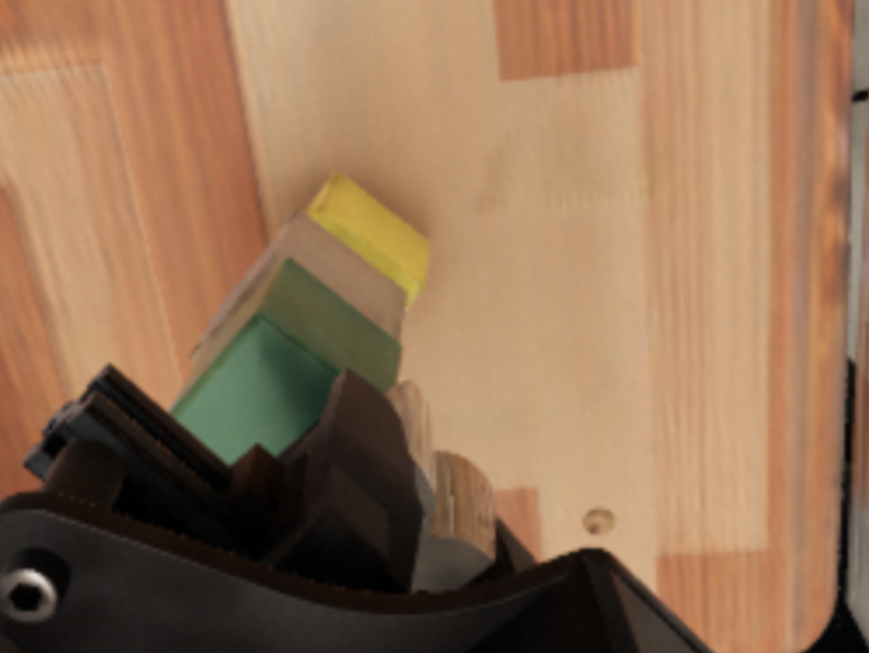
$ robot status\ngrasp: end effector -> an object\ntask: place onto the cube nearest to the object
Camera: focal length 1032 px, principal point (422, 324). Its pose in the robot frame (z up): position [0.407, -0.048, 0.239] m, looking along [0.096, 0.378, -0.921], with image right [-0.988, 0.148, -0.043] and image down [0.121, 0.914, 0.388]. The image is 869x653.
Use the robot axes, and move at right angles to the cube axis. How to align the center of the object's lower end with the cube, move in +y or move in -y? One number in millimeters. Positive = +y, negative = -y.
-7
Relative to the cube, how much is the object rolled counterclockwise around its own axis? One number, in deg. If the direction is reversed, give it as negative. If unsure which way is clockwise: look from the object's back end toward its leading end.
-16.0
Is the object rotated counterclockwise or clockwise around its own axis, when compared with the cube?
clockwise
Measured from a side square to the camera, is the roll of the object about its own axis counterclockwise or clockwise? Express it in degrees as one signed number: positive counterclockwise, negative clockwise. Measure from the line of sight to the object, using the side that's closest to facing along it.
35.8
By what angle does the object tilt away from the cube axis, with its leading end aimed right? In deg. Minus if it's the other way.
-3.2
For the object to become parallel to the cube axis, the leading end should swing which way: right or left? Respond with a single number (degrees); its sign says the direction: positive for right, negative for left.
3.2
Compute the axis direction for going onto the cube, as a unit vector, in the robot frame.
[0.00, 0.00, -1.00]
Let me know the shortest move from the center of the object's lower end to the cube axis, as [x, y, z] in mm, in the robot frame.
[18.8, -7.0, 0.0]
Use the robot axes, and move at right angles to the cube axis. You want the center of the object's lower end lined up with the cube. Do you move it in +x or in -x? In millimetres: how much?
+x, 19 mm
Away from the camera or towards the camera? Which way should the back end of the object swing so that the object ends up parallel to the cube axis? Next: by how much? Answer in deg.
away, 1.1°
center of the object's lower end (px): (390, 468)
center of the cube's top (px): (275, 423)
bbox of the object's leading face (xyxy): [284, 372, 494, 556]
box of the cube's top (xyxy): [155, 309, 397, 527]
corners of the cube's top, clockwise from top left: (257, 309), (397, 415), (291, 527), (155, 431)
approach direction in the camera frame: [0.04, -0.39, 0.92]
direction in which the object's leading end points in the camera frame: [-0.02, -0.38, 0.92]
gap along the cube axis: 7 mm
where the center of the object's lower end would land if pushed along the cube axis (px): (393, 447)
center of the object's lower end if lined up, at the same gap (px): (268, 443)
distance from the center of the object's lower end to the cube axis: 20 mm
